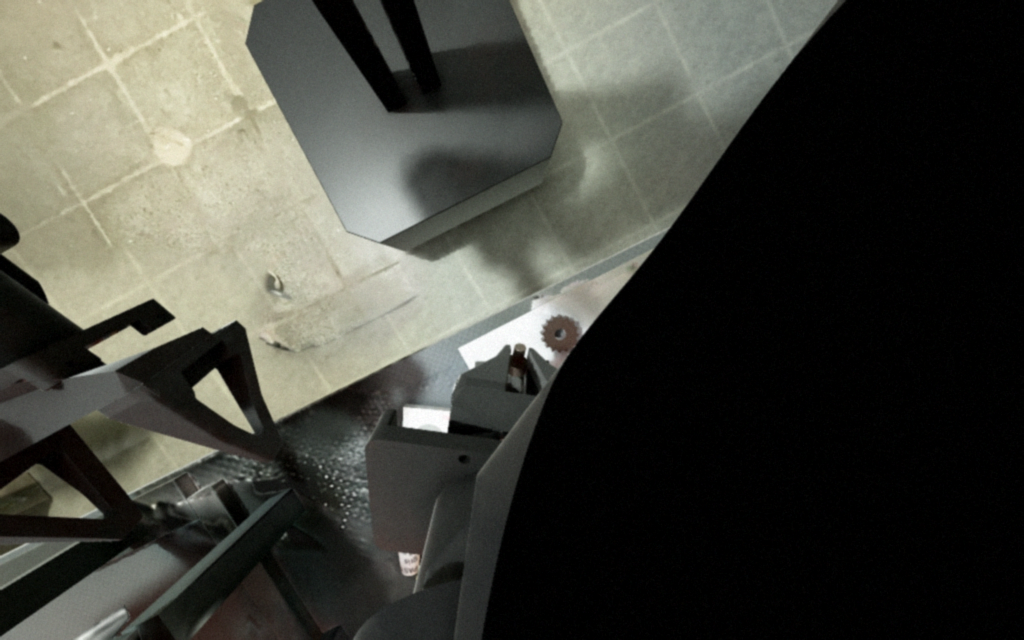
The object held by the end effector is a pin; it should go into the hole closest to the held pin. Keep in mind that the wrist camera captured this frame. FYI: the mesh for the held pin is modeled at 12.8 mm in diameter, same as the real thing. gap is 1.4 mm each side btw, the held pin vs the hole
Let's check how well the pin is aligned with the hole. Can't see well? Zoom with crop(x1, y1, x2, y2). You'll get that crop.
crop(460, 330, 560, 430)
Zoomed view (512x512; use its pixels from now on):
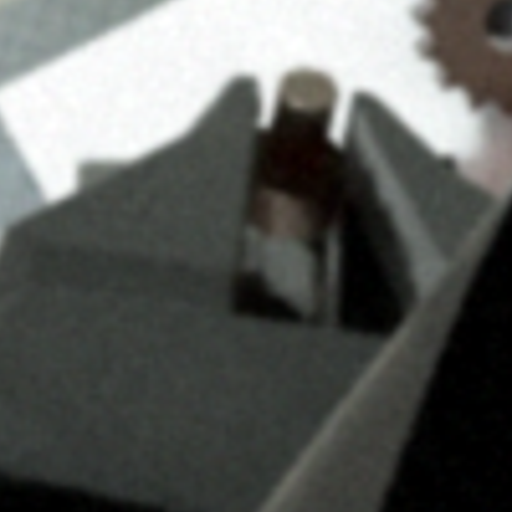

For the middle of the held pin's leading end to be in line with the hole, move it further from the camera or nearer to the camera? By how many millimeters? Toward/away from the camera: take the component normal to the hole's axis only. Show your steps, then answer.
Leading end at [285, 201], hole at [266, 280]
Gap along the axis ≈ 18.6 mm
Pushed straight in, it lands at [267, 299]
Its miss has a component of 18.9 px nearer to the camera
Scale that way ≈ 5.87 px/mm
Offset = 18.9 / 5.87 = 3.2 mm
Answer: 3.2 mm further

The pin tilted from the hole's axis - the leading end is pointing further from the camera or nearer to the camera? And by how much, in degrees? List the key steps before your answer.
Leading end at [285, 201]
10 mm back along its center line: [297, 145]
If it were straight, that would be at [296, 144]
The difference has a component of 0.4 px nearer to the camera
At about 5.83 px/mm, that's 0.4 / 5.83 = 0.1 mm
Its back end leans asin(0.1 / 10) = 1° that way, so its leading end points further from the camera
Answer: 1° further
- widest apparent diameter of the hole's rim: 118 px
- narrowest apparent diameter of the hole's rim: 90 px
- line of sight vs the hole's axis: 41°
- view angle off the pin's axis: 43°
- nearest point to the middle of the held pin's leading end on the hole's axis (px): [284, 182]
